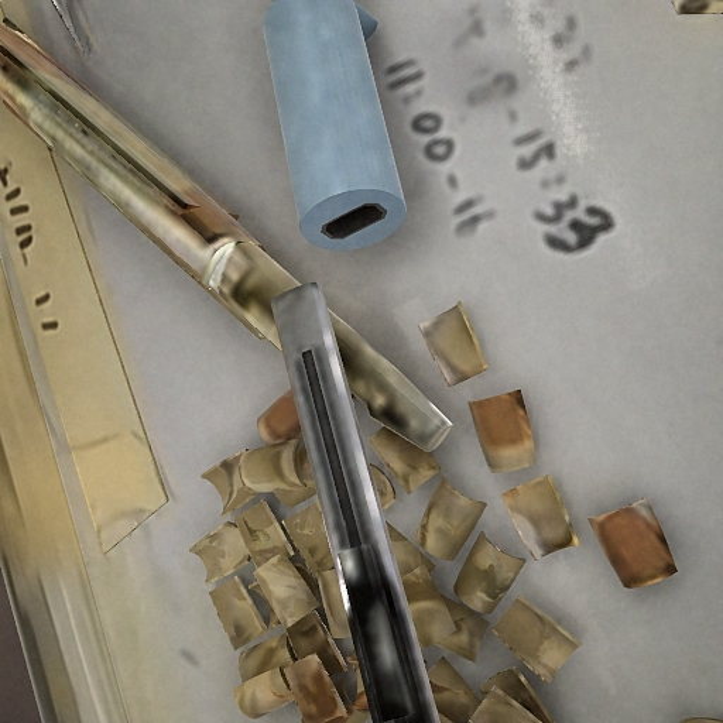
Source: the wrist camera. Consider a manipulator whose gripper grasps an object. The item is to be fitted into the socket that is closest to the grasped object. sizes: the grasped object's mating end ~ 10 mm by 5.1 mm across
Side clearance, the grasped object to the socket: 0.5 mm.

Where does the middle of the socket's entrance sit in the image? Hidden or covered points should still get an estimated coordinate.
(353, 221)
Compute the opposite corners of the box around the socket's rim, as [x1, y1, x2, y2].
[325, 205, 381, 236]
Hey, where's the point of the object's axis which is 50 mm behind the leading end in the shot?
(361, 548)
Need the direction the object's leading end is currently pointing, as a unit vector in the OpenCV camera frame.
[-0.25, -0.90, 0.36]
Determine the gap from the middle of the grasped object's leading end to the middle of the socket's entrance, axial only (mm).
8 mm
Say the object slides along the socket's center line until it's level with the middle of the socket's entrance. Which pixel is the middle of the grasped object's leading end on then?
(289, 258)
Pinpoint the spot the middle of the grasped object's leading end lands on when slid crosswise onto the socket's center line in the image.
(361, 258)
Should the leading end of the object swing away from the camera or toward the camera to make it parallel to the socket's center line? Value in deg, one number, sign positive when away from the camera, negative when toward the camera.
1
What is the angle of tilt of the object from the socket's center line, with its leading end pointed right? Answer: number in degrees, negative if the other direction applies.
-4
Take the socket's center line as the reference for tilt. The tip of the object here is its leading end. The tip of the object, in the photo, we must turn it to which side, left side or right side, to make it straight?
right
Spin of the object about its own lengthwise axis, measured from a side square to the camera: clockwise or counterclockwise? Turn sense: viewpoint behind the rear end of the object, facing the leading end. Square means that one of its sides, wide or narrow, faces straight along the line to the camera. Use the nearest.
counterclockwise
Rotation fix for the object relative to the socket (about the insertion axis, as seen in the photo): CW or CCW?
CCW
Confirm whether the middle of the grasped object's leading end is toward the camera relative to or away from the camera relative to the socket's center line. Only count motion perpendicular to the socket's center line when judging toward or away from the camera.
away
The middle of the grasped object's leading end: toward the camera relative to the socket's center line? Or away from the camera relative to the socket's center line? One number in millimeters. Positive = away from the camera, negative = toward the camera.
9
